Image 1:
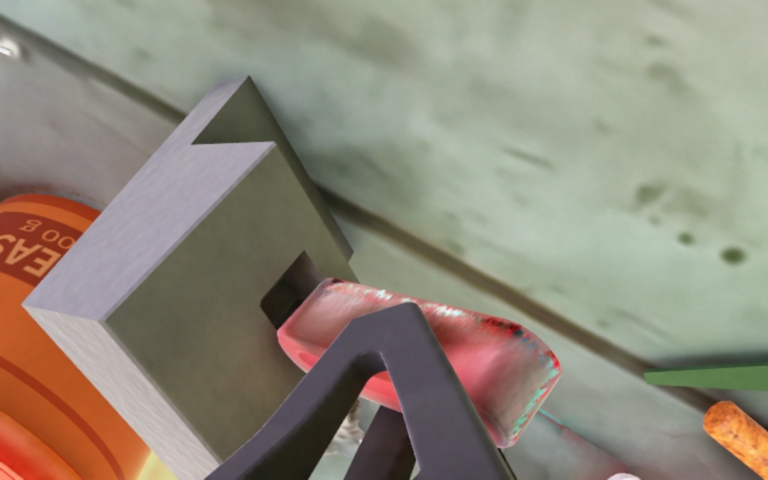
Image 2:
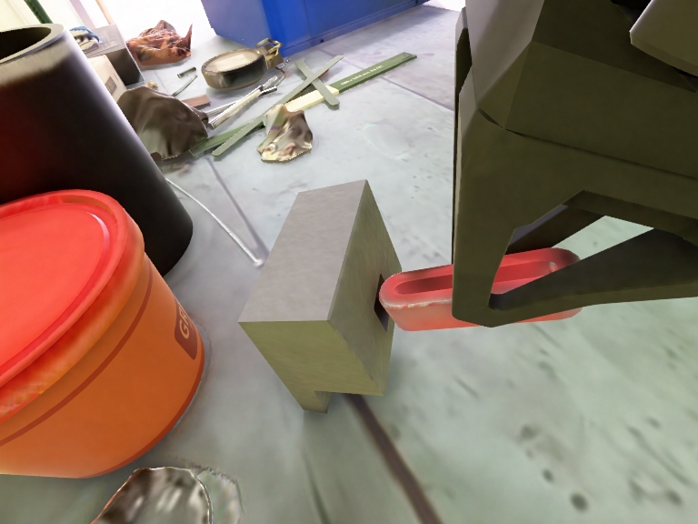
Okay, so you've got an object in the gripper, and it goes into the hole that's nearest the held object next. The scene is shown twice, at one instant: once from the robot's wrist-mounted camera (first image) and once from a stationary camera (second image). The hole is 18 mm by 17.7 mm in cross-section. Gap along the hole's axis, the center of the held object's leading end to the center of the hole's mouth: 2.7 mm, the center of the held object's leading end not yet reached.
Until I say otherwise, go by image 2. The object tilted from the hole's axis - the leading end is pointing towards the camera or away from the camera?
away
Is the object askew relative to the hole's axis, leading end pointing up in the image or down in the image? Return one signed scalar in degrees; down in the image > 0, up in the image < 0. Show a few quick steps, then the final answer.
Leading end at [386, 303]
30 mm back along its center line: [464, 294]
If it were straight, that would be at [466, 300]
The difference has a component of 6.8 px up in the image
At about 2.81 px/mm, that's 6.8 / 2.81 = 2.4 mm
Its back end leans asin(2.4 / 30) = 5° that way, so its leading end points down in the image
=> +5
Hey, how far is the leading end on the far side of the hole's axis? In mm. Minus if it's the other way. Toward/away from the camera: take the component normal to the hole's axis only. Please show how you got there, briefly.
Image 2: leading end at [386, 303], hole at [383, 302]
Image 1: leading end at [305, 324], hole at [300, 304]
Let g be the gap along the axis, d the offset away from image 2's camera, and s the offset downward in image 2
s ≈ 0.4 mm
In image 2 it looks 1.2 mm out along the axis: 0.95 g + 0.31 d = 1.2
In image 1 it looks 4.3 mm across the axis (down is positive): -1.0 d + 0.07 s = 4.3
Solving: g = 2.7 mm, d = -4.3 mm
=> -4.3
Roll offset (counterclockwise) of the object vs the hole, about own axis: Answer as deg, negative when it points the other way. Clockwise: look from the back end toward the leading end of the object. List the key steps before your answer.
Across its leading end, its midline runs from [385, 314] to [387, 293]
Matched to the hole, that would run from [385, 314] to [388, 293]
So it's rolled about 1° counterclockwise
=> +1
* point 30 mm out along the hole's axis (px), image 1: [397, 318]
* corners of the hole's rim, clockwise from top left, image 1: [304, 249], [339, 304], [296, 358], [257, 303]
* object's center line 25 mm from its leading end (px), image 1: [378, 346]
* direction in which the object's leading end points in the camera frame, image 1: [-0.66, -0.12, 0.74]
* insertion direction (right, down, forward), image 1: [-0.74, -0.05, 0.67]
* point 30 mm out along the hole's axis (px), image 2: [459, 299]
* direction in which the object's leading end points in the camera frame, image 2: [-0.87, 0.17, 0.47]
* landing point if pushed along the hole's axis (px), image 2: [380, 303]
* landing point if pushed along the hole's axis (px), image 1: [297, 322]
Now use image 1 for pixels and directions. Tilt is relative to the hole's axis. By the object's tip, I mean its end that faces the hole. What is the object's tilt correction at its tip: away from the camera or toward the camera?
The tip needs 5° toward the camera.
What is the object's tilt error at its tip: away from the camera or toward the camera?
The tip is off by 5° away from the camera.
